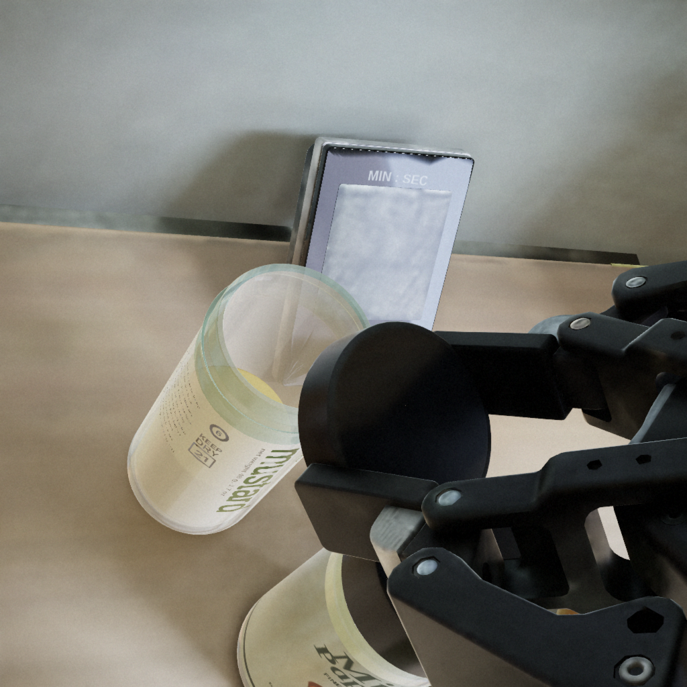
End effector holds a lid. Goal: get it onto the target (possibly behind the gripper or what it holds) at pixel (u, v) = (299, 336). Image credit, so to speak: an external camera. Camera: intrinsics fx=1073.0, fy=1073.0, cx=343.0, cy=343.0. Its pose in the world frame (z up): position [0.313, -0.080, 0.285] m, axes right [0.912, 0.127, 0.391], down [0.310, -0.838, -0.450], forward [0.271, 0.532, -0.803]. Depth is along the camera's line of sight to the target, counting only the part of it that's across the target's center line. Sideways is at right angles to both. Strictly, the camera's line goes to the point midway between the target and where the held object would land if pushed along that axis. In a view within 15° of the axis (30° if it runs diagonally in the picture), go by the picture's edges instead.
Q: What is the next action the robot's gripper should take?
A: Swing the lid's rear end 16° left, pivoting on its leading end. Move the lid 32 mm left and 14 mm away from the camera. Then slide it straight on.

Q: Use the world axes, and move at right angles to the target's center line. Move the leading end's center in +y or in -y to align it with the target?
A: +y

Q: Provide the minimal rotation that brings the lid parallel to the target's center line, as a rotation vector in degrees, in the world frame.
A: [-8, -14, 0]

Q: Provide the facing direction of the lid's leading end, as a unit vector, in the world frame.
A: [-0.24, 0.13, -0.96]

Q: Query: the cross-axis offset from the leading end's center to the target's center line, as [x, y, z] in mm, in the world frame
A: [-21.6, 27.7, 0.0]

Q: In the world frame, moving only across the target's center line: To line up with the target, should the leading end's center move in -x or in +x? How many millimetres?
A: 22 mm -x
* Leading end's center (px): [383, 431]
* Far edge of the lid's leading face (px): [435, 370]
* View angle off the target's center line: 35°
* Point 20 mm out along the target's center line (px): [327, 300]
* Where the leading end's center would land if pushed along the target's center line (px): [360, 452]
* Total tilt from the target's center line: 16°
